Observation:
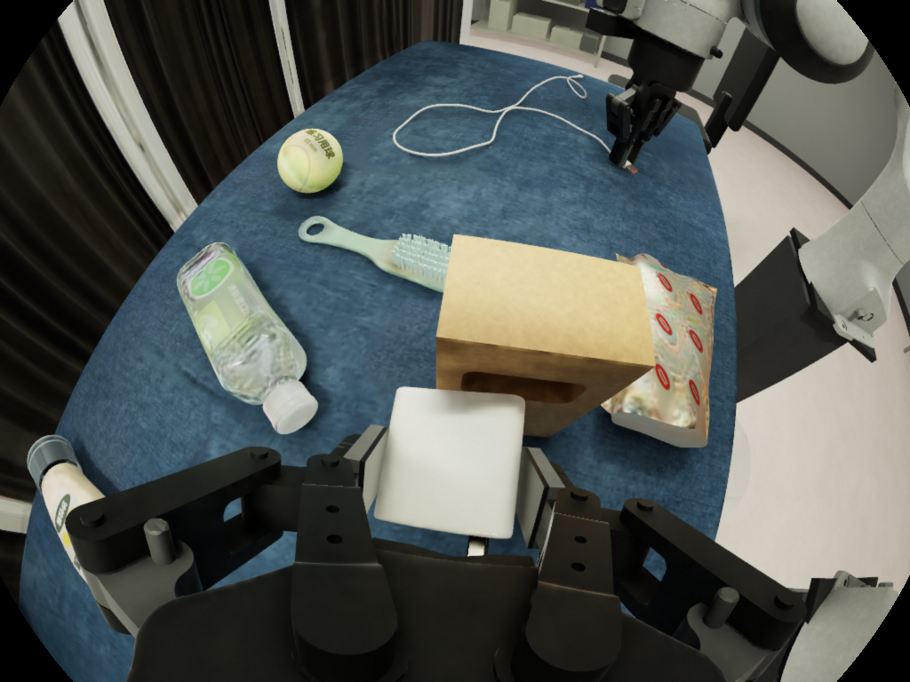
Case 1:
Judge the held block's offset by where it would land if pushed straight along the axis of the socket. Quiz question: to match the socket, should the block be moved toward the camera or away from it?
Away from it
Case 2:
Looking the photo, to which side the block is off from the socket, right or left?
Left
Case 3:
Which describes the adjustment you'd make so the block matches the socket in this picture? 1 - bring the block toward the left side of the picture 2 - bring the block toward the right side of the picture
2
